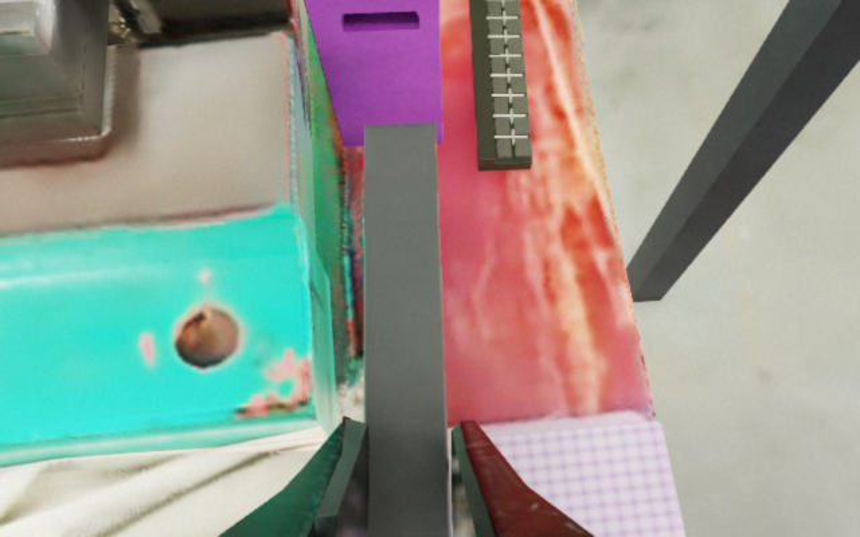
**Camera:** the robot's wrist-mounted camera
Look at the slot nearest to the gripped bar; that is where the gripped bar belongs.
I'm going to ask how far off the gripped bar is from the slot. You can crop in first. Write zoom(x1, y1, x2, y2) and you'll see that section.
zoom(160, 0, 640, 480)
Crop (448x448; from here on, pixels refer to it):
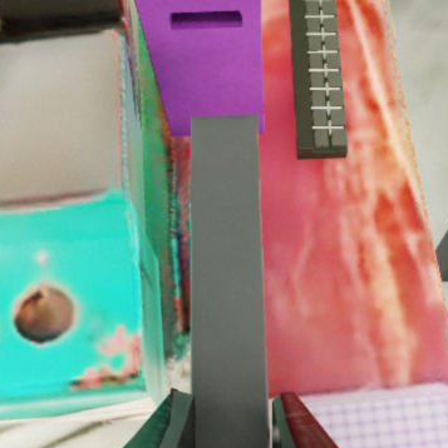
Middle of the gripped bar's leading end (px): (224, 117)
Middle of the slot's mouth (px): (205, 20)
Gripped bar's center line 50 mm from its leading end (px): (227, 305)
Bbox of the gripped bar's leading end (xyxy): [191, 112, 257, 122]
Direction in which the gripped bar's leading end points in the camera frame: [-0.03, -0.93, 0.36]
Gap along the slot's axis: 28.9 mm
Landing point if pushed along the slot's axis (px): (223, 24)
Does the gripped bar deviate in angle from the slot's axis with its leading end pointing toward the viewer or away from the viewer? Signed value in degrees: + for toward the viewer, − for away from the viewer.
-0.6
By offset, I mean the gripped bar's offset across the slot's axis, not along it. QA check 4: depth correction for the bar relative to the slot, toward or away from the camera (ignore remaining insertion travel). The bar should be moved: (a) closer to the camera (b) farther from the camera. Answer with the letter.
a
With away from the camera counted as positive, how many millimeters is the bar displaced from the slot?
1.4 mm
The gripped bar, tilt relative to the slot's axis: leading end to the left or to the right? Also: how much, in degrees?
Left, 0.4 degrees
